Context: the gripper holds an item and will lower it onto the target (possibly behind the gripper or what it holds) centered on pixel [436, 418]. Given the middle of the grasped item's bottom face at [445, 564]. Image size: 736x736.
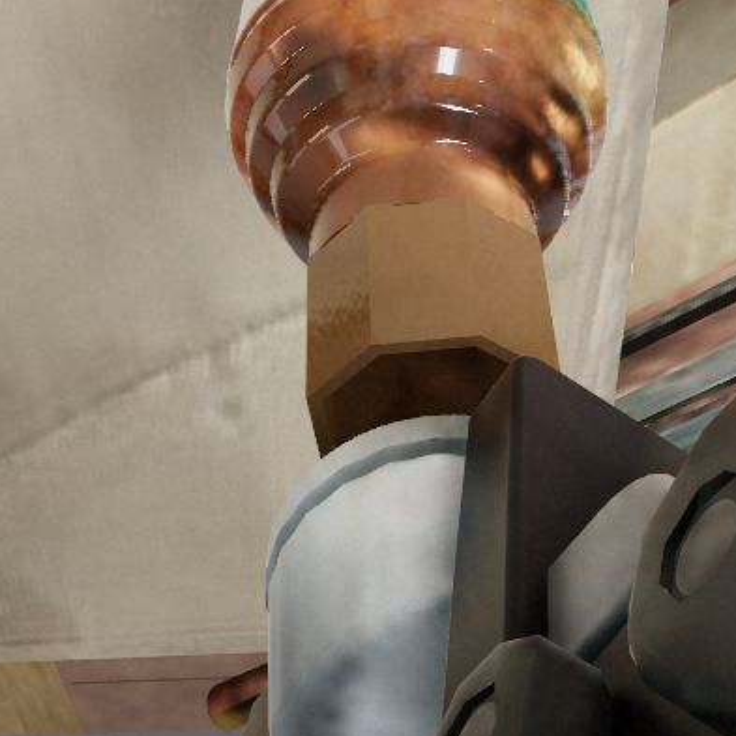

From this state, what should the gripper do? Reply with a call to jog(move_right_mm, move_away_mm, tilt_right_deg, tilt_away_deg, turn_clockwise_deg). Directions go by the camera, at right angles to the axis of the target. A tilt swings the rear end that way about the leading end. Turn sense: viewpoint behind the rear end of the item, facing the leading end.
jog(0.1, 0.0, -2, 20, 0)
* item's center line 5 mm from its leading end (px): [450, 607]
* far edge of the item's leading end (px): [457, 702]
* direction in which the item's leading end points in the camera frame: [0.00, -0.36, 0.93]
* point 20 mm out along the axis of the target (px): [451, 628]
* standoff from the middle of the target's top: 14.4 mm
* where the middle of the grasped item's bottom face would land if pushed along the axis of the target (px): [435, 418]
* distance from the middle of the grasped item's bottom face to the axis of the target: 0.1 mm
